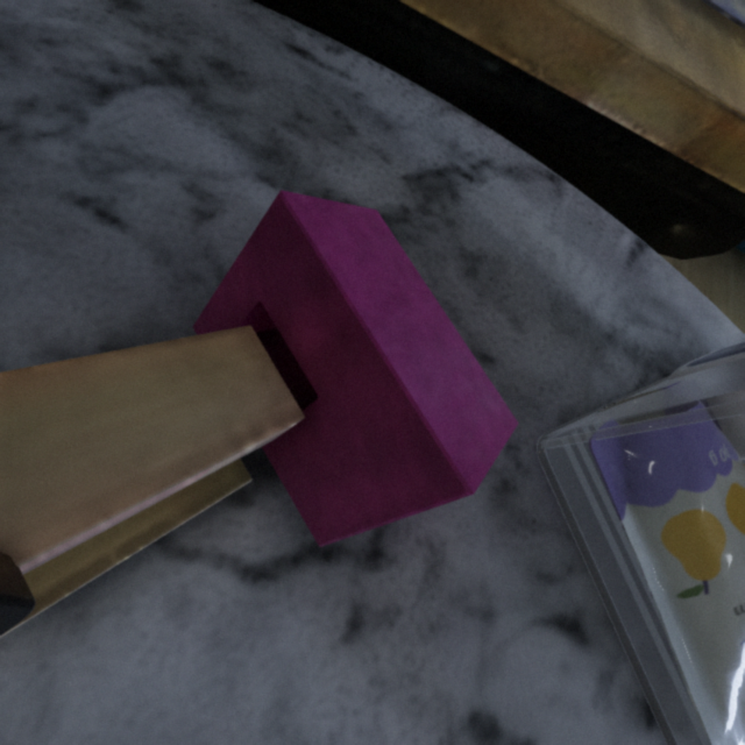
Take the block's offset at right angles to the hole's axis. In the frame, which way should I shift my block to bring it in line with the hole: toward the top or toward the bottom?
top

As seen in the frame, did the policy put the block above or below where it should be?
Below

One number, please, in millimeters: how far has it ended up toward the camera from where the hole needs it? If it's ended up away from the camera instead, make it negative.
-1.5 mm
